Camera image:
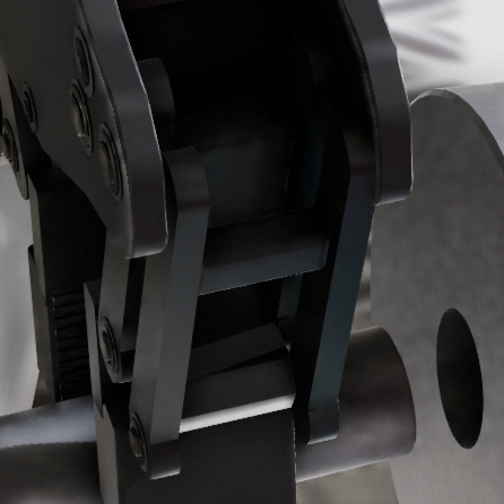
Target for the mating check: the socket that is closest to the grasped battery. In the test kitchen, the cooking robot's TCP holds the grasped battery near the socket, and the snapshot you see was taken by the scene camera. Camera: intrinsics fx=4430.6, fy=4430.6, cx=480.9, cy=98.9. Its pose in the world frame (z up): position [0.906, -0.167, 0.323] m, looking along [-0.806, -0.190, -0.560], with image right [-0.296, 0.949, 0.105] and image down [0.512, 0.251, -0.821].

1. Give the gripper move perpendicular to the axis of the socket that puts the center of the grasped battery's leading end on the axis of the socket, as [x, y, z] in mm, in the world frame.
[-0.3, -0.2, 0.0]
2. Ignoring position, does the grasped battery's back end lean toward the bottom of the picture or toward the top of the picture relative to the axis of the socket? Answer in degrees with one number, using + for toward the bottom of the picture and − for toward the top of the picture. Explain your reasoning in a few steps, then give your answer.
Leading end at (396, 389)
30 mm back along its center line: (113, 458)
If it were straight, that would be at (110, 425)
The difference has a component of 33.4 px toward the bottom of the picture
At about 10.05 px/mm, that's 33.4 / 10.05 = 3.3 mm
Its back end leans asin(3.3 / 30) = 6° that way, so its leading end points toward the top of the picture
So: 6
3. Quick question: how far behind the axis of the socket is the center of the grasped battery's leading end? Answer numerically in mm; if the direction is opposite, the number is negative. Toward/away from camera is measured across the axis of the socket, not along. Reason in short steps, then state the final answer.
Leading end at (396, 389), socket at (459, 378)
Gap along the axis ≈ 6.9 mm
Pushed straight in, it lands at (460, 380)
Its miss has a component of 0.8 px toward the viewer
Scale that way ≈ 3.03 px/mm
Offset = 0.8 / 3.03 = 0.3 mm
So: -0.3
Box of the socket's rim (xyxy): [436, 308, 483, 449]
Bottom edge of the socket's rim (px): (468, 449)
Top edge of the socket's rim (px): (450, 308)
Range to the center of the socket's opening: 45.4 cm
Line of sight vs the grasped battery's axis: 76°
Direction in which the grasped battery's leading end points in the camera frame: [0.94, -0.21, 0.28]
